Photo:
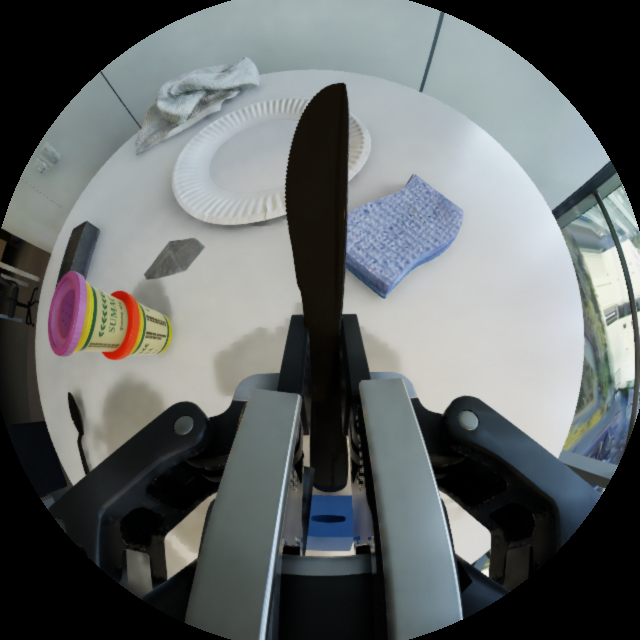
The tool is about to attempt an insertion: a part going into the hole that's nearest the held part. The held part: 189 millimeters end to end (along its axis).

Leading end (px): (329, 491)
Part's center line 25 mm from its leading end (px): (329, 467)
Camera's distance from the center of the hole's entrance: 16.5 cm
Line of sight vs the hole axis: 24°
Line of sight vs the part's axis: 30°
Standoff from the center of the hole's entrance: 27 mm
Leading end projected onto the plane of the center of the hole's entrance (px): (328, 510)
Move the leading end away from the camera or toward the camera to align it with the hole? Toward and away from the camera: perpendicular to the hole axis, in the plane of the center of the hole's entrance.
Toward
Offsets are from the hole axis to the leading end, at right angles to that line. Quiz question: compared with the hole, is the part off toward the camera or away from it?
Away from it
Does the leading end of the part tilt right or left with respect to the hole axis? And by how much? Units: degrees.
Right, 1°
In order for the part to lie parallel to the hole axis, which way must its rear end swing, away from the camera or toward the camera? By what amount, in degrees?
Away, 1°
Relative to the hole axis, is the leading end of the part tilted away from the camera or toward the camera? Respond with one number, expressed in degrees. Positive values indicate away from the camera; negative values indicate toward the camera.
+1
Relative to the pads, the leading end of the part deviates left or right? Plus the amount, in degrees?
0°
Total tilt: 1°
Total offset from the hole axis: 7 mm
